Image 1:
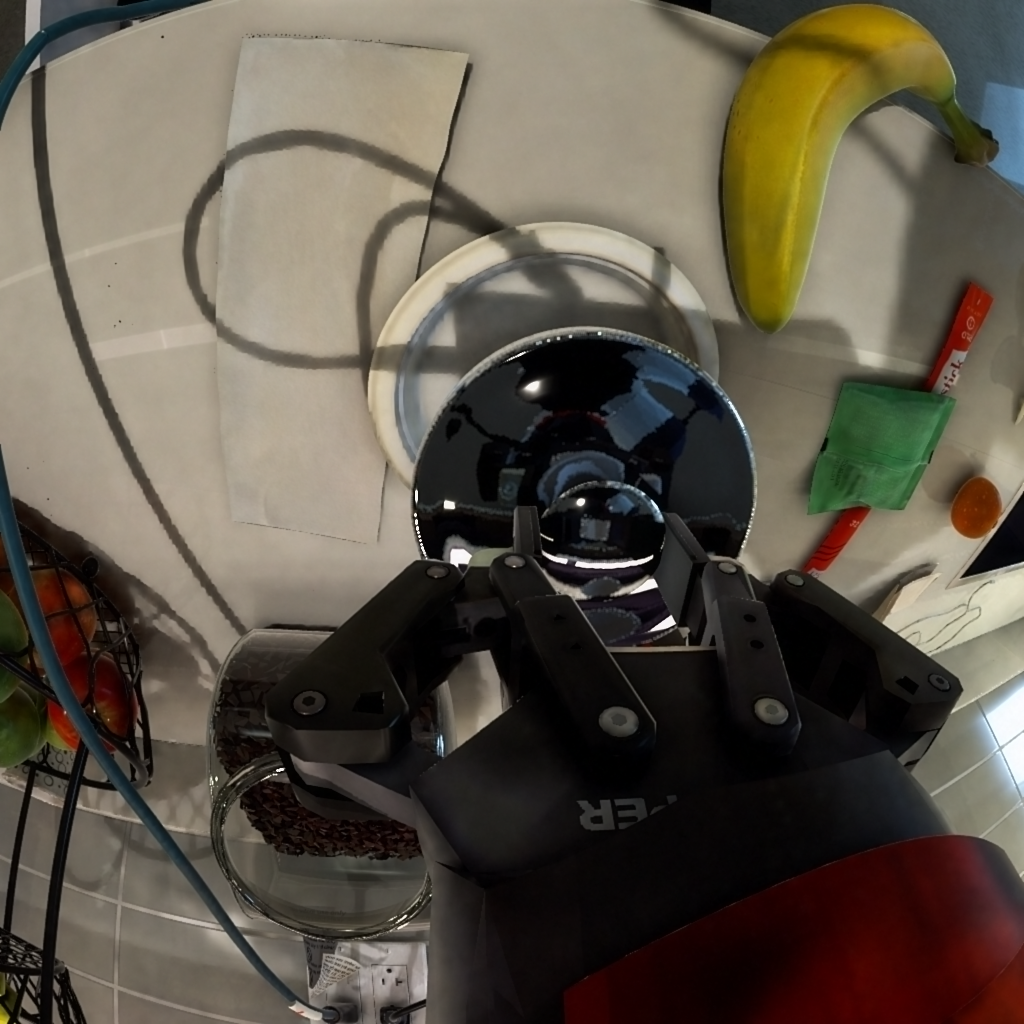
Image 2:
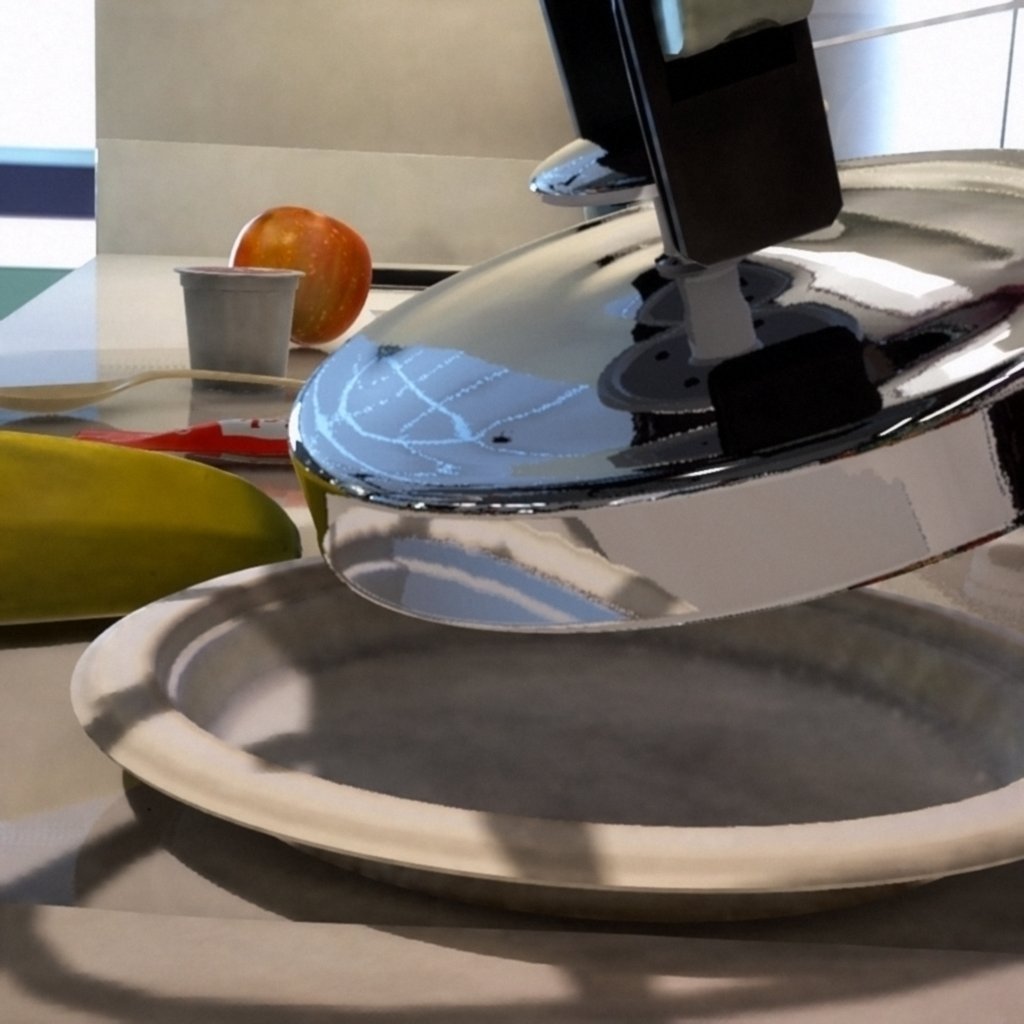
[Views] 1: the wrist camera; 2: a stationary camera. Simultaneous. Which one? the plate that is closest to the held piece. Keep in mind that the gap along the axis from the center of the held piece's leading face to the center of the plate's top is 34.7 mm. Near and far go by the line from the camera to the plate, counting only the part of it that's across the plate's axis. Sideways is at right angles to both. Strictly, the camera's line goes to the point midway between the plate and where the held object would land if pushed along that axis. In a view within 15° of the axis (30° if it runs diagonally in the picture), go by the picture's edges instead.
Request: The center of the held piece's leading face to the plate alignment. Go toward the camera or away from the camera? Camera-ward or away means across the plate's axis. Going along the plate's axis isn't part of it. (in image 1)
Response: toward

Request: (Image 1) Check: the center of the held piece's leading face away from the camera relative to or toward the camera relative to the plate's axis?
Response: away

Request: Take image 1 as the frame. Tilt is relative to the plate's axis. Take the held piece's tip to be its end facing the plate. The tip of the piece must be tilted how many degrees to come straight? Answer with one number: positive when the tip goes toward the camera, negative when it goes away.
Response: +21°

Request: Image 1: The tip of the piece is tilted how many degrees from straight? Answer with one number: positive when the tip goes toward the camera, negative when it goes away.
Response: -21°
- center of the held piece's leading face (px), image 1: [584, 497]
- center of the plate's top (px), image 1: [555, 405]
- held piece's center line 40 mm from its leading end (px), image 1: [600, 542]
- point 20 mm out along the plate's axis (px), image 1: [565, 432]
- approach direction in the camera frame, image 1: [-0.12, -0.68, 0.73]
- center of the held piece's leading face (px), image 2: [739, 413]
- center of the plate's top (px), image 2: [604, 653]
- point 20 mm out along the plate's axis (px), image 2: [612, 519]
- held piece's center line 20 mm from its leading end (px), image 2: [710, 287]
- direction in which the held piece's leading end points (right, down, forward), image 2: [0.27, 0.88, 0.38]
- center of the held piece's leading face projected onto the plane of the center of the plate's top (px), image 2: [723, 637]
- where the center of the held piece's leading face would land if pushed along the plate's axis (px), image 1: [566, 445]

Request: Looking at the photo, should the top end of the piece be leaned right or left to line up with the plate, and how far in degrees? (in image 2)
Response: Right, 16°

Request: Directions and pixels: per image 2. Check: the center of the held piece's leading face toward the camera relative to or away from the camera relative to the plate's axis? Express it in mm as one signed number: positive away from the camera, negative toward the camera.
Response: 13.0
